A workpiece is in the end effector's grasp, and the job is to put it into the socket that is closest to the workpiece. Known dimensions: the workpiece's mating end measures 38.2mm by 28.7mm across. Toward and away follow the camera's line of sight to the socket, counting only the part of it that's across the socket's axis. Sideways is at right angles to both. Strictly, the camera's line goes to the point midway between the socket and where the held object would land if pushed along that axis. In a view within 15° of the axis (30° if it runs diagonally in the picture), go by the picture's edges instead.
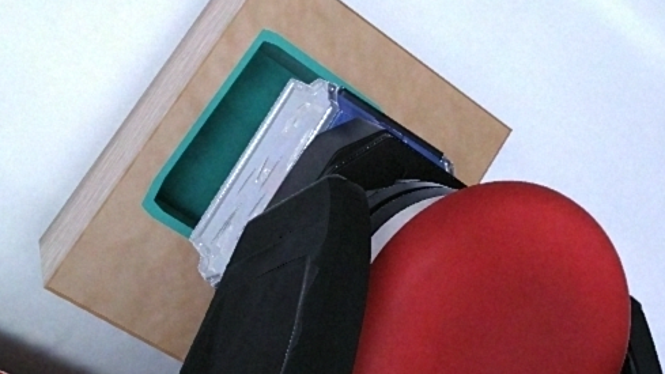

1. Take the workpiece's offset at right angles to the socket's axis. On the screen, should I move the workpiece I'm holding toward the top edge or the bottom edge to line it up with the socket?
top
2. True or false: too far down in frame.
True
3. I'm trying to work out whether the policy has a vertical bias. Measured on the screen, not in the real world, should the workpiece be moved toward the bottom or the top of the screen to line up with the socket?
Top
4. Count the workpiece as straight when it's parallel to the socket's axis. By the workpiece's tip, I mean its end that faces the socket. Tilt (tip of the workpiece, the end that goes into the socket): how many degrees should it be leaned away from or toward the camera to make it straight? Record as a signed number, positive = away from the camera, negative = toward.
6°
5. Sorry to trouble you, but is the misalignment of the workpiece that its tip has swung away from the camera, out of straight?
No
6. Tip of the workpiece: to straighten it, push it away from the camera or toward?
Away
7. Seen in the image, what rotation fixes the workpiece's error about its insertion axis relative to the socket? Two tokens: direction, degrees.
clockwise 3
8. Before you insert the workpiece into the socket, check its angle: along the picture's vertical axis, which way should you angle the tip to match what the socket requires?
Down
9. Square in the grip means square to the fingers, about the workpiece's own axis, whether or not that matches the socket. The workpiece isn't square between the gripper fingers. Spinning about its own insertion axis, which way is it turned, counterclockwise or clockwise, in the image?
clockwise
